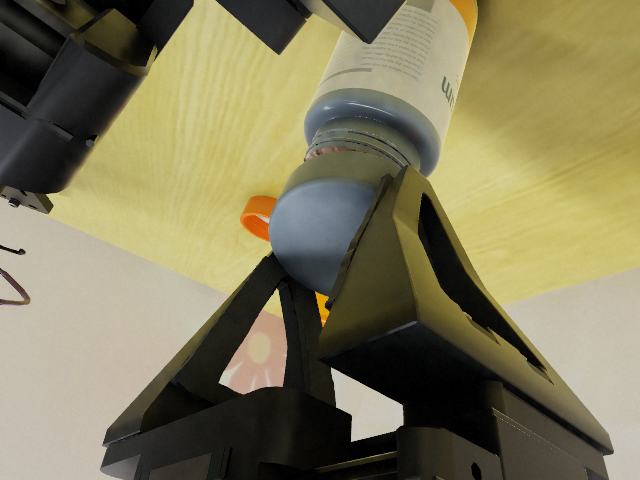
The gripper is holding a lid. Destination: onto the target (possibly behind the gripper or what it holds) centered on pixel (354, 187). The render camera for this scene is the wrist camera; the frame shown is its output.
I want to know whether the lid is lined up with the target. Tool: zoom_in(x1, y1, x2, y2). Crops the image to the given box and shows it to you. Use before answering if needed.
zoom_in(210, 110, 490, 390)
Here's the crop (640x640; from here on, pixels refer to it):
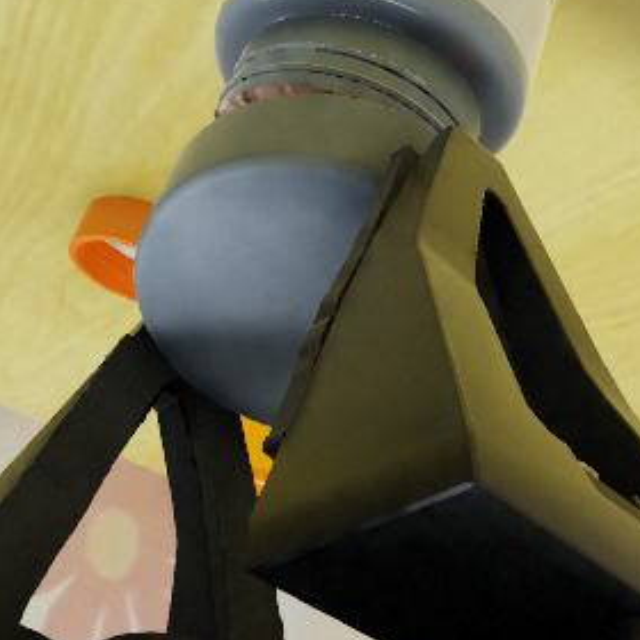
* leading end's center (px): (327, 243)
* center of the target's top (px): (330, 177)
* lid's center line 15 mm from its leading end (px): (307, 308)
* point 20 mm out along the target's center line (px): (290, 289)
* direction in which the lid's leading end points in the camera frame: [0.23, -0.63, 0.74]
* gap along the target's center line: 0.011 m
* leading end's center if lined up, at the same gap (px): (308, 238)
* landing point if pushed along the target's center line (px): (348, 181)
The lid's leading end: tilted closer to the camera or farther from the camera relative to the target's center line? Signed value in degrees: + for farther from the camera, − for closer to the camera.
24
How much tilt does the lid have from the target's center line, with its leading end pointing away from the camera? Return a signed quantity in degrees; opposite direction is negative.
24
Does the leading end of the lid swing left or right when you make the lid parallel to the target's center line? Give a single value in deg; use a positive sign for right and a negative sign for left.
1
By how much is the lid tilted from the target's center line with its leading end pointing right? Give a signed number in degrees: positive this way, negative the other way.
-1
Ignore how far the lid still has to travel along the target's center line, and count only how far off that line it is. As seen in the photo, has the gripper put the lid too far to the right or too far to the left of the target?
It has put it too far to the right.
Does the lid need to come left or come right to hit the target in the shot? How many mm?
Left, 3 mm
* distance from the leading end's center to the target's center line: 0.003 m
